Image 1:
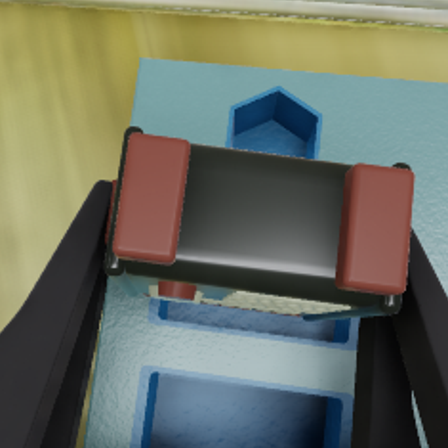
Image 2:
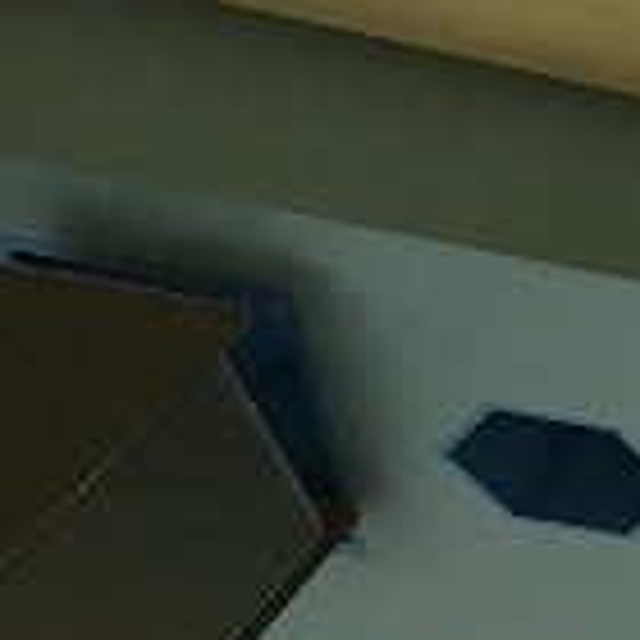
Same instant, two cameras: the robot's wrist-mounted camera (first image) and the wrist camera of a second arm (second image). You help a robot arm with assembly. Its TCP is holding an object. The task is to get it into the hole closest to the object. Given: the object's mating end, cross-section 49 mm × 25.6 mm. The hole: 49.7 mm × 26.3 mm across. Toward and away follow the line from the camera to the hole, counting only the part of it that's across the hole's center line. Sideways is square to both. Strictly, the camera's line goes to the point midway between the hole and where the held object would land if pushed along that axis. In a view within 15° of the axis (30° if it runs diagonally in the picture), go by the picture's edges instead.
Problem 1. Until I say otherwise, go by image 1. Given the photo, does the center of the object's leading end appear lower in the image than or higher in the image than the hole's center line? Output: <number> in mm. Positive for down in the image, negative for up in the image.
-5.3
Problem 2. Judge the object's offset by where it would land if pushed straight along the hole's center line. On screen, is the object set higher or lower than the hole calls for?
higher
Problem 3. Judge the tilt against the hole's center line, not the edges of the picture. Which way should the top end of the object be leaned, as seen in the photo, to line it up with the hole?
Left
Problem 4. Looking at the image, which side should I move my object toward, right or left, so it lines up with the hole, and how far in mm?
Right, 8.4 mm
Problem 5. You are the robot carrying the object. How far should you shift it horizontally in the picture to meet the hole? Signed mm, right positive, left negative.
+8.4 mm
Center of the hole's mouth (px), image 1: (256, 281)
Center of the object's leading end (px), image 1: (224, 260)
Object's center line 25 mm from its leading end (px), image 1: (236, 246)
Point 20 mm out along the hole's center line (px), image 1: (261, 273)
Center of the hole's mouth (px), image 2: (195, 409)
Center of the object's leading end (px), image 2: (199, 388)
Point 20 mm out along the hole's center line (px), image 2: (7, 577)
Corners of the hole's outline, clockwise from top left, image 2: (5, 247), (280, 300), (354, 545), (119, 507)
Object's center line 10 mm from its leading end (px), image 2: (111, 474)
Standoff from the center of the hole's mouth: 2.4 mm
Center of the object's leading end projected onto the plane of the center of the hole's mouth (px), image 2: (219, 370)
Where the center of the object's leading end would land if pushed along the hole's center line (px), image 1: (224, 261)
